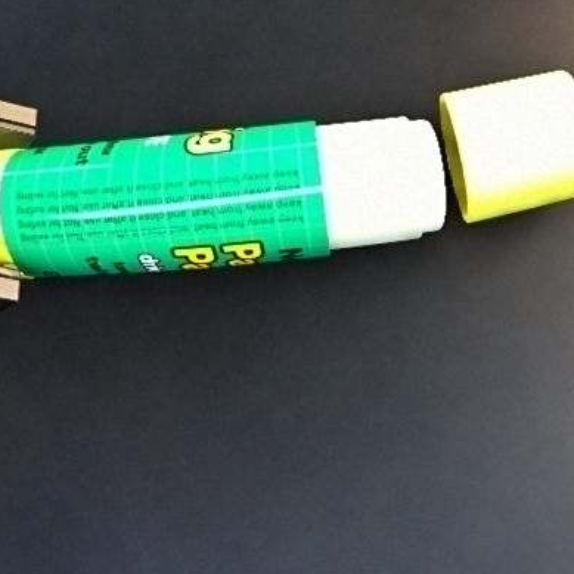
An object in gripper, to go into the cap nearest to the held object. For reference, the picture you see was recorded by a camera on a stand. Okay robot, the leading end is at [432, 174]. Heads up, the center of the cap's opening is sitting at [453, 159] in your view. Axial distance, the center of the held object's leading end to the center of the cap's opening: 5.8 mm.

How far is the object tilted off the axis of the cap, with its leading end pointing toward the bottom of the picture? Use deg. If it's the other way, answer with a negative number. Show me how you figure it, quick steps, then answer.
Leading end at [432, 174]
50 mm back along its center line: [207, 199]
If it were straight, that would be at [216, 216]
The difference has a component of 17.4 px toward the top of the picture
At about 4.46 px/mm, that's 17.4 / 4.46 = 3.9 mm
Its tail end leans asin(3.9 / 50) = 4° that way, so its leading end points toward the bottom of the picture
=> 4
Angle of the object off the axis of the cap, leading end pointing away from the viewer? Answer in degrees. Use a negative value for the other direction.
7
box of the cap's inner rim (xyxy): [440, 100, 468, 218]
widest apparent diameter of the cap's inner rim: 120 px
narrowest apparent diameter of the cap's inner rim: 13 px
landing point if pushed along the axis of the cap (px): [457, 169]
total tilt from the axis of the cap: 9°
